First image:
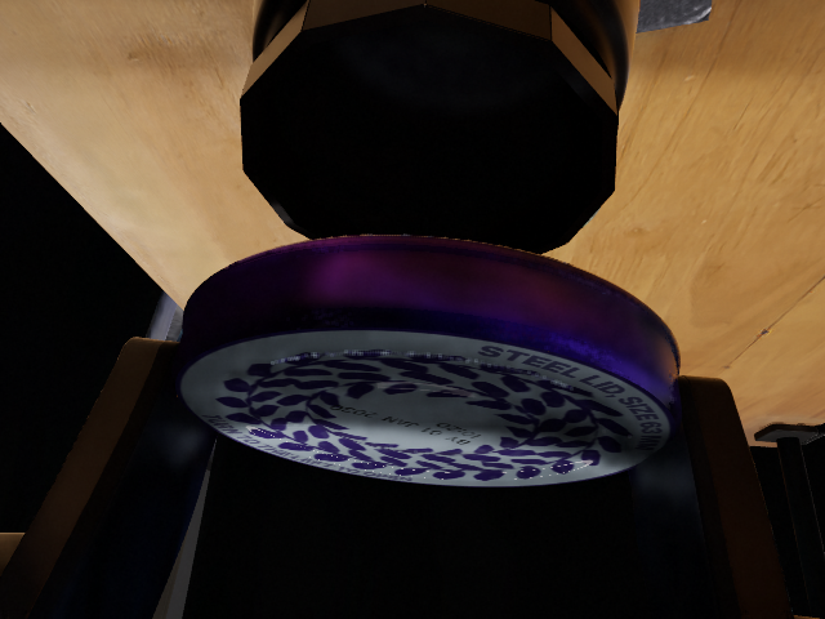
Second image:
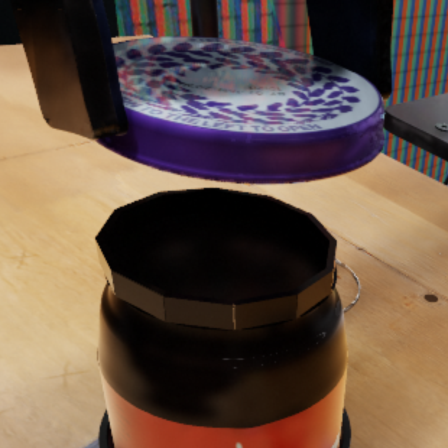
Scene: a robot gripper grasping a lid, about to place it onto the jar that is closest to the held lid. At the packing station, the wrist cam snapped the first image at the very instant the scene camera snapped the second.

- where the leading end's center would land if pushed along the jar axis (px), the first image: (439,200)
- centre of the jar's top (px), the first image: (425,181)

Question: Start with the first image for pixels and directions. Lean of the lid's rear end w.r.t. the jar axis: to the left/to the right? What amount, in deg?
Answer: 0.4 deg left

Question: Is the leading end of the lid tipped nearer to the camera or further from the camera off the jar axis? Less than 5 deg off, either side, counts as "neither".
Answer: neither

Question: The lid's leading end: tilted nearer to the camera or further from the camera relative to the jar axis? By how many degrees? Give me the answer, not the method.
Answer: 1.2 deg further
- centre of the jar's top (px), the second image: (223,239)
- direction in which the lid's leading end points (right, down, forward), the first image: [0.09, -0.87, 0.48]
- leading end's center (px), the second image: (239,122)
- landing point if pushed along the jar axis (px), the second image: (241,244)

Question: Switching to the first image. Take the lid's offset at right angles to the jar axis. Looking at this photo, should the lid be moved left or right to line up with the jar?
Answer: It should be moved left.

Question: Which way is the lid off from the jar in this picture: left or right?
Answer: right
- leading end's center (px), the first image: (425,371)
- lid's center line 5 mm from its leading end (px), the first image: (422,405)
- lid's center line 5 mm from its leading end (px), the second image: (239,99)
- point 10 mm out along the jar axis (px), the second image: (222,203)
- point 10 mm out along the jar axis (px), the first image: (420,231)

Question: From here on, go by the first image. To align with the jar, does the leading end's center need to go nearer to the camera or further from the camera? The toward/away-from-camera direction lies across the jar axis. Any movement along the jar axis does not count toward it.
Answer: nearer

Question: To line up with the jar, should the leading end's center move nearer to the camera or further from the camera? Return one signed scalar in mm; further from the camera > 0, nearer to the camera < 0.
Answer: -4.5

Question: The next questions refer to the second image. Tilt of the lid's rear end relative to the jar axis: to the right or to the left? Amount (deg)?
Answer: 1.0 deg left

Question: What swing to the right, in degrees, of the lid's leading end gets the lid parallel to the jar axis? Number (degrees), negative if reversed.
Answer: -1.0
